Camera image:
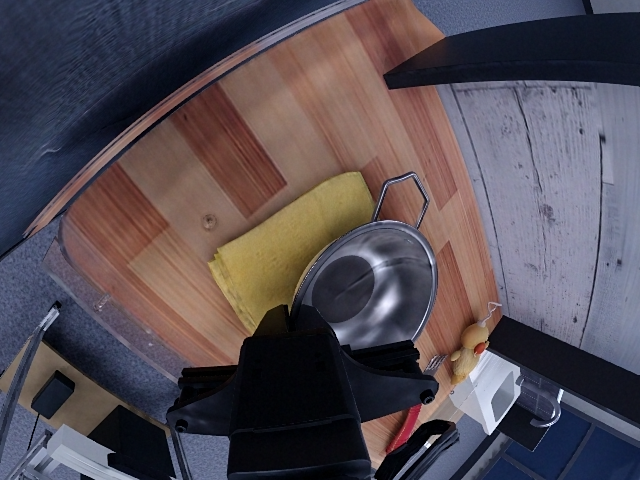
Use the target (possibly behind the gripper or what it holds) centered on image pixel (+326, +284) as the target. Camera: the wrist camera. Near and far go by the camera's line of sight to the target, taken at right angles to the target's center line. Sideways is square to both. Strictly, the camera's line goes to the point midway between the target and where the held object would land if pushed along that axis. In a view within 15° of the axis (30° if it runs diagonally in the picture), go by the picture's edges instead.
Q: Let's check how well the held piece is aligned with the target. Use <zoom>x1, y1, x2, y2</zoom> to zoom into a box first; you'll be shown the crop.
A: <zoom>210, 130, 540, 460</zoom>
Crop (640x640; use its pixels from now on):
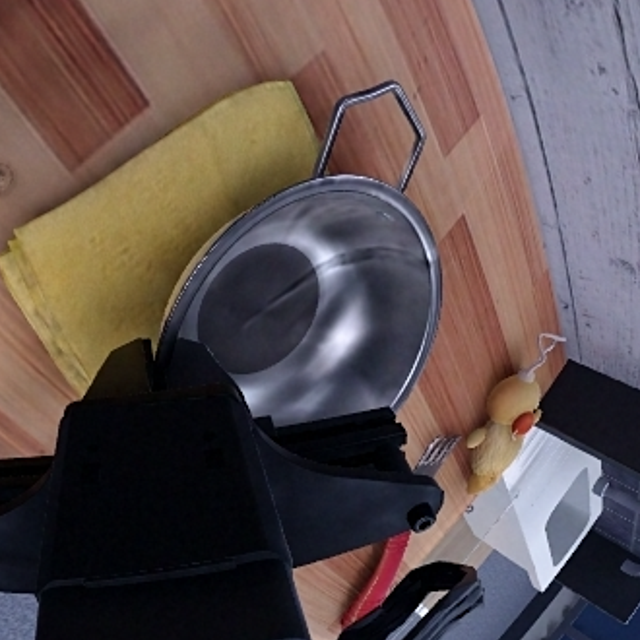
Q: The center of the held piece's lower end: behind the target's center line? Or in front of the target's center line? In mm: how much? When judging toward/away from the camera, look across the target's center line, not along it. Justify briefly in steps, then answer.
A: Leading end at [259, 310], target at [225, 300]
Gap along the axis ≈ 5.5 mm
Pushed straight in, it lands at [250, 304]
Its miss has a component of 23.1 px away from the viewer
Scale that way ≈ 2.44 px/mm
Offset = 23.1 / 2.44 = 9.5 mm
=> Behind, 9.5 mm
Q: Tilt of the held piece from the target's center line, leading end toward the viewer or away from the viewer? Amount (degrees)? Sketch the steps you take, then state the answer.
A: If it were straight, the held piece would be seen about 42° from end-on
It's seen about 41° from end-on
Its back end leans 42 - 41 = 1° toward the viewer, so its leading end points away from the viewer
=> Away, 1°
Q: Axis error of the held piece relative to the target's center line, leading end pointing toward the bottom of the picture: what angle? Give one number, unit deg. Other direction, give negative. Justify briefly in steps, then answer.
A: Leading end at [259, 310]
30 mm back along its center line: [316, 353]
If it were straight, that would be at [321, 348]
The difference has a component of 6.4 px toward the bottom of the picture
At about 3.63 px/mm, that's 6.4 / 3.63 = 1.8 mm
Its back end leans asin(1.8 / 30) = 3° that way, so its leading end points toward the top of the picture
=> -3
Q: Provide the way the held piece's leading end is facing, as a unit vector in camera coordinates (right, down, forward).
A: [-0.46, -0.27, 0.84]
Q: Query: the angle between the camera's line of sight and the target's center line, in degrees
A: 39°
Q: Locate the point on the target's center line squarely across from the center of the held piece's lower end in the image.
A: [234, 306]
